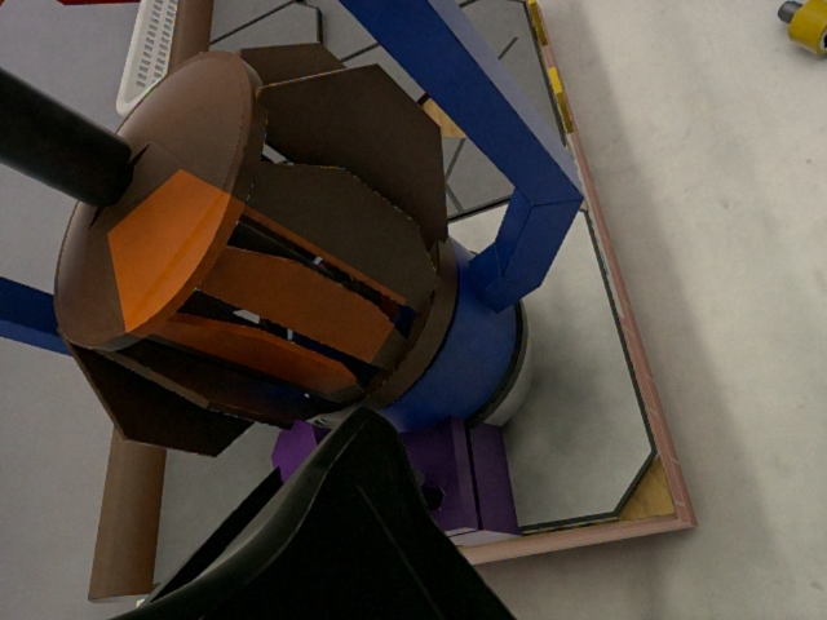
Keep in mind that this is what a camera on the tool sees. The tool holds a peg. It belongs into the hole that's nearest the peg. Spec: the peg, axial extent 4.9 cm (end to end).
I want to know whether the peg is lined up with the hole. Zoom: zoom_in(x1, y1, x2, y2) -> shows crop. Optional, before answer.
zoom_in(370, 420, 500, 550)
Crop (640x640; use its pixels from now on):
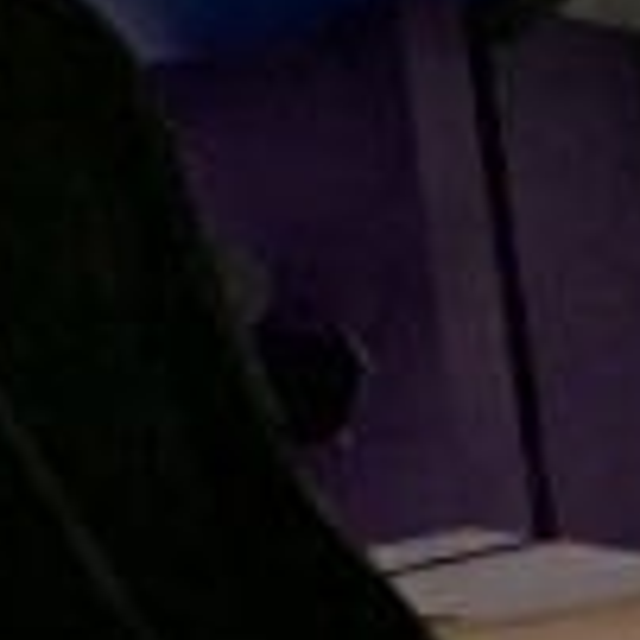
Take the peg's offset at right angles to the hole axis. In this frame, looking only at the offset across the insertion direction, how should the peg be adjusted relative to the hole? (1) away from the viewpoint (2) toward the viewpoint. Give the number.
2
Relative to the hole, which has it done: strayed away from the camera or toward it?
away
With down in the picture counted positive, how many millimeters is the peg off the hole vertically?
-4.0 mm
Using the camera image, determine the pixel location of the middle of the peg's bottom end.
[251, 294]
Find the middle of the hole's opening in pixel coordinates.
[297, 378]
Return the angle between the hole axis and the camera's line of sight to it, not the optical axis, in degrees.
35.2
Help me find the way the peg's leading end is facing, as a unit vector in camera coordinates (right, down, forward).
[0.60, 0.33, 0.73]
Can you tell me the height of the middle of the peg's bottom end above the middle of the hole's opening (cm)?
0.27
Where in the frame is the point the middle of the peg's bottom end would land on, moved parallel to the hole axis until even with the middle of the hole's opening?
[278, 300]
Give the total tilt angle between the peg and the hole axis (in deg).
0.6
